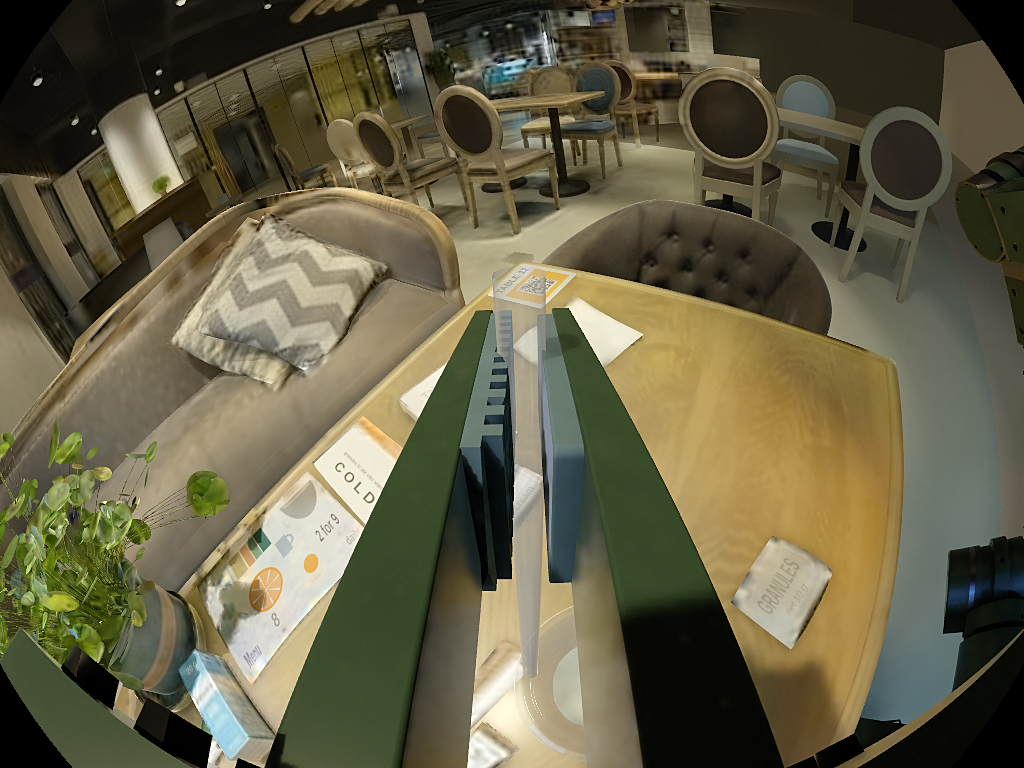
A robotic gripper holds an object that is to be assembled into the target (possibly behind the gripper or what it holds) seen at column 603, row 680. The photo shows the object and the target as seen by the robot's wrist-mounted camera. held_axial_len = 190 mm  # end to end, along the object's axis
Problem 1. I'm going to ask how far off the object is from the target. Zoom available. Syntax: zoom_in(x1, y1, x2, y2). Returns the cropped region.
zoom_in(370, 338, 800, 768)
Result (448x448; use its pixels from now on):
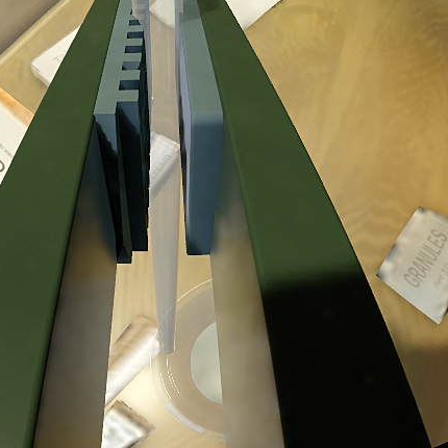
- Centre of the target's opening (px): (243, 356)
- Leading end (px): (167, 347)
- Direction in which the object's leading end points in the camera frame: [0.04, 0.82, 0.57]
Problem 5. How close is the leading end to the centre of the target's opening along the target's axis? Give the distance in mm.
Unclear when looking along the axis: roughly 0 to 18 mm. A look from the side would settle it.
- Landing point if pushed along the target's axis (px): (169, 348)
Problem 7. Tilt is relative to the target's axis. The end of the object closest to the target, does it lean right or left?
It leans left.
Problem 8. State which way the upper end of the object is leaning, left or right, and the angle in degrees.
Right, 8 degrees
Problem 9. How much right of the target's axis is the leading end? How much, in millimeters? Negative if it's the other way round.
-35.4
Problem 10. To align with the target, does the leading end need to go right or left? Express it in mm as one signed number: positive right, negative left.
35.4
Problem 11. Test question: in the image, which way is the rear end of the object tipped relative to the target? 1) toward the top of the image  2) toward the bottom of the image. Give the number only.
1
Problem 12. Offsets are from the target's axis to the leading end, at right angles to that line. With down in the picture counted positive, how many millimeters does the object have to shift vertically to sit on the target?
6.8 mm
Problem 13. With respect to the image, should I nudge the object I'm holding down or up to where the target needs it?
down
